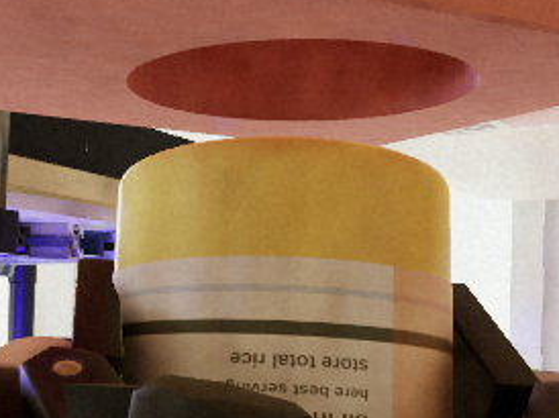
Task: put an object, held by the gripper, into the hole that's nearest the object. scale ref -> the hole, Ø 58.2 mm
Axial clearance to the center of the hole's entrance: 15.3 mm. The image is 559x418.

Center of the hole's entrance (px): [297, 87]
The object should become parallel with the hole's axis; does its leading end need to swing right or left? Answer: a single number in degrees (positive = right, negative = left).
0
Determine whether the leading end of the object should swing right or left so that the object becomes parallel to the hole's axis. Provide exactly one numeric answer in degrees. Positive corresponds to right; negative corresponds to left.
0
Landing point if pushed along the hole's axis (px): [282, 88]
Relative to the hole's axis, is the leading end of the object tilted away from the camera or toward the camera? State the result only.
Away
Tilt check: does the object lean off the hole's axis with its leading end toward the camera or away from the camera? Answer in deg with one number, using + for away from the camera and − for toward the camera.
7
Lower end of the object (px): [279, 177]
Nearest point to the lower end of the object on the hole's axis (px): [294, 176]
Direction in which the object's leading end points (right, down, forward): [0.06, -0.99, 0.15]
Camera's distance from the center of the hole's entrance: 16.8 cm
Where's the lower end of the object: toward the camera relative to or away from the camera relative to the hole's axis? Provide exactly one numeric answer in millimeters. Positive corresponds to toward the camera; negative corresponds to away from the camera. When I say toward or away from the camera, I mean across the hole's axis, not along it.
-0.9
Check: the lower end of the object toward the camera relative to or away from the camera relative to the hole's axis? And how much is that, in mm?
0.9 mm away
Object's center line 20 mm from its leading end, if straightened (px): [275, 294]
